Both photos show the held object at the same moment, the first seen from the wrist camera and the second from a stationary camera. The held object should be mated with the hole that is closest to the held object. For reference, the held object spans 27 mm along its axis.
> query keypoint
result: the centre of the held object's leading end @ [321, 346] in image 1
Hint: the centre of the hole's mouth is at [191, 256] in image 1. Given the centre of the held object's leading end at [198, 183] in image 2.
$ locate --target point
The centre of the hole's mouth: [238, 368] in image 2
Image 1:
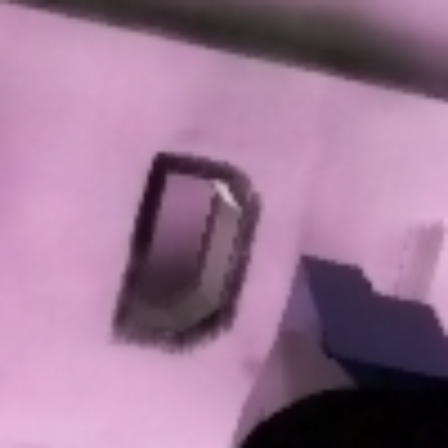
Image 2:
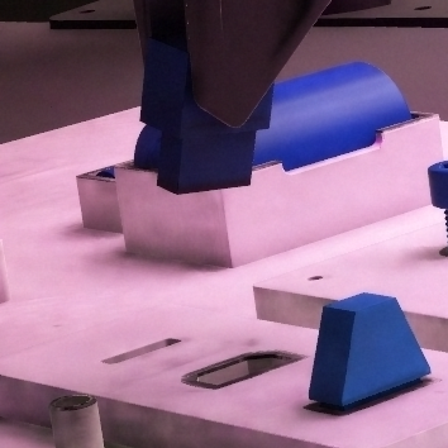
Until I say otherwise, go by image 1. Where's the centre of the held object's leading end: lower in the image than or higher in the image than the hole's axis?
higher
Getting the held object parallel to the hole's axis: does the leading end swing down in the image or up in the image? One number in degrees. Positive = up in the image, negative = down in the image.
-4
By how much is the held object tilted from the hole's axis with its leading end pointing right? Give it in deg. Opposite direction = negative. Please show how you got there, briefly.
Leading end at [321, 346]
10 mm back along its center line: [335, 393]
If it were straight, that would be at [360, 382]
The difference has a component of 25.0 px left
At about 10.57 px/mm, that's 25.0 / 10.57 = 2.4 mm
Its back end leans asin(2.4 / 10) = 14° that way, so its leading end points right
So: 14
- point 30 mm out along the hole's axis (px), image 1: [277, 339]
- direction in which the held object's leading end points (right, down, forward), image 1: [-0.21, -0.31, 0.93]
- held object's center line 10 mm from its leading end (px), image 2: [204, 130]
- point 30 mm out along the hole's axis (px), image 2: [216, 211]
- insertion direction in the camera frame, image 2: [0.11, 0.96, 0.27]
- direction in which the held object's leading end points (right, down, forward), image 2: [-0.13, 0.94, 0.32]
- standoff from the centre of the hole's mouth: 35.4 mm
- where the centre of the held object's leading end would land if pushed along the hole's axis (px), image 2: [225, 368]
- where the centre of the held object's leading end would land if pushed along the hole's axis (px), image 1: [212, 247]
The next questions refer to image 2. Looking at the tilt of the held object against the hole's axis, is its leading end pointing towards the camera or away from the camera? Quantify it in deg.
away, 5°
